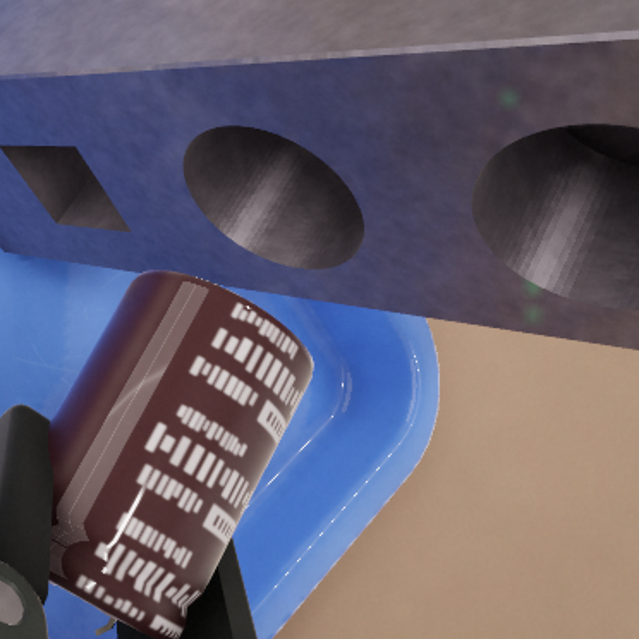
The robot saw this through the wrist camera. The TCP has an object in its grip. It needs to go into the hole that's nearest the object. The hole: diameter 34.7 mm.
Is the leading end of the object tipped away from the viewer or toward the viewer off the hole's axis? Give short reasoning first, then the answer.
Leading end at [223, 324]
30 mm back along its center line: [126, 502]
If it were straight, that would be at [119, 494]
The difference has a component of 5.2 px away from the viewer
At about 1.5 px/mm, that's 5.2 / 1.5 = 3.5 mm
Its tail end leans asin(3.5 / 30) = 7° that way, so its leading end points toward the viewer
Final answer: toward
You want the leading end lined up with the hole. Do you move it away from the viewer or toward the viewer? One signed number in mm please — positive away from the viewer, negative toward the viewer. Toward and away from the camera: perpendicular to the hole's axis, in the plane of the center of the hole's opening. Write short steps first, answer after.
Leading end at [223, 324], hole at [269, 202]
Gap along the axis ≈ 30.7 mm
Pushed straight in, it lands at [313, 176]
Its miss has a component of 45.0 px toward the viewer
Scale that way ≈ 3.6 px/mm
Offset = 45.0 / 3.6 = 12.5 mm
Final answer: 12.5
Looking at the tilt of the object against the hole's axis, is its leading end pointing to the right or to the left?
left
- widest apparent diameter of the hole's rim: 199 px
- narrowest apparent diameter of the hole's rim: 116 px
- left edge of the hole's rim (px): [185, 152]
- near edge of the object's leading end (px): [245, 293]
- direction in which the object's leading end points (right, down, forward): [0.48, -0.85, 0.22]
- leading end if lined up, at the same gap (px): [184, 339]
